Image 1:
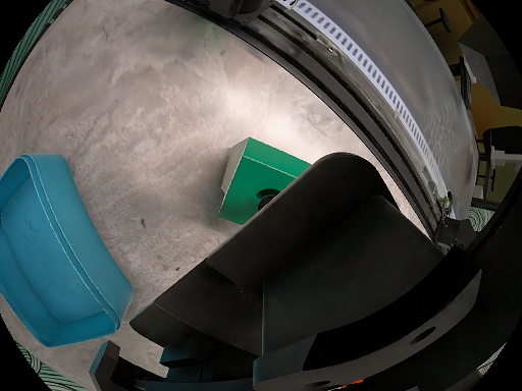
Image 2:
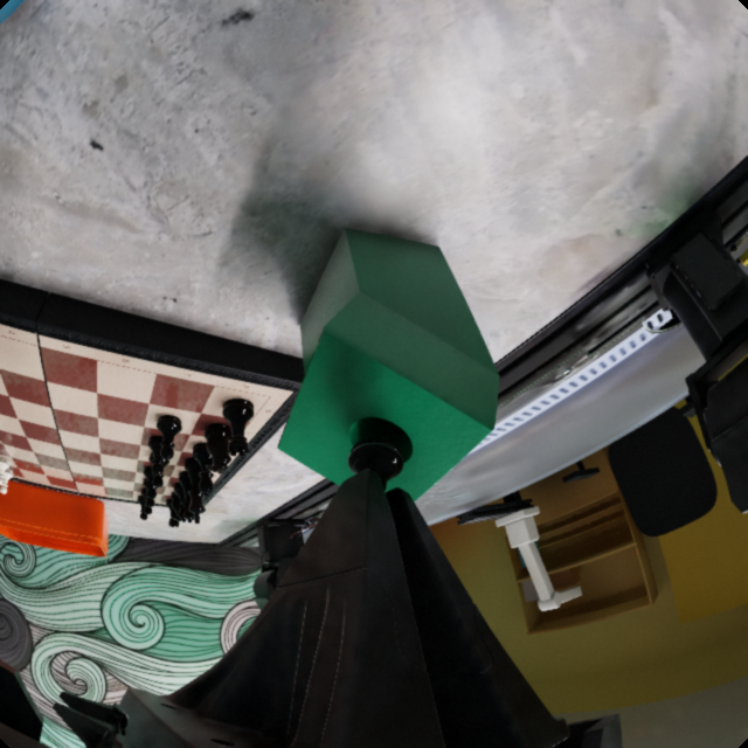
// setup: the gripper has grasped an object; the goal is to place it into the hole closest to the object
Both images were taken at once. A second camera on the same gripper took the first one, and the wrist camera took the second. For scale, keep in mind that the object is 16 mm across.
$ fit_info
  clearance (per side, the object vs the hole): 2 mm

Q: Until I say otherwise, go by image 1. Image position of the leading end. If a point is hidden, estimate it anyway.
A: (270, 205)

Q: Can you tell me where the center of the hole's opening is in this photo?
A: (270, 201)

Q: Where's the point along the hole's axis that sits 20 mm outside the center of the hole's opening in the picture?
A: (268, 226)

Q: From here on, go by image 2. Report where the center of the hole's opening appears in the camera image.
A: (380, 443)

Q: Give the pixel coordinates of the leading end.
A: (376, 451)

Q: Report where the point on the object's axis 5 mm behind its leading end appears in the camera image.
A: (375, 465)

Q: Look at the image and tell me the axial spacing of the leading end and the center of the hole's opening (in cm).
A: 0.3

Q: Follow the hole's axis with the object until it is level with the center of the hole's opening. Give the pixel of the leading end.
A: (380, 444)

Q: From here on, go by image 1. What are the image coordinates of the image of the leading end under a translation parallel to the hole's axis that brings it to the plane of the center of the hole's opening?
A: (271, 201)

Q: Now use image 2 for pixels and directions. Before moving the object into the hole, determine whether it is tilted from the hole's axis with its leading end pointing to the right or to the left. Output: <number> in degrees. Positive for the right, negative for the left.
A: -15.9

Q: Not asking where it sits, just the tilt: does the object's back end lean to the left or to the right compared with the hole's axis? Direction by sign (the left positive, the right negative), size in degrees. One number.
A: -15.9

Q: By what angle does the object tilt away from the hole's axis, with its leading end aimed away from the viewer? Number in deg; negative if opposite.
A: -0.9
